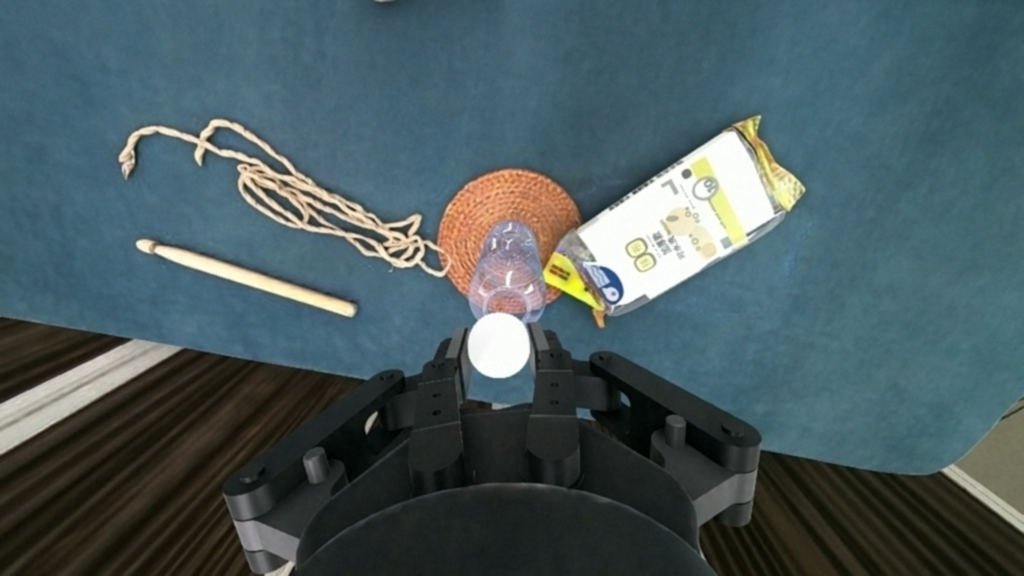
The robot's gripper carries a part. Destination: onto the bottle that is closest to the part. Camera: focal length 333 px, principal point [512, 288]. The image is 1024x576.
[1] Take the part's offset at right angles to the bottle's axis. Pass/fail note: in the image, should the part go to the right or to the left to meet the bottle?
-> To the right
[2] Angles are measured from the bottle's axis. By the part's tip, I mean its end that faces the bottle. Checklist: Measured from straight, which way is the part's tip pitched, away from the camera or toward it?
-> The tip is pitched 16° away from the camera.
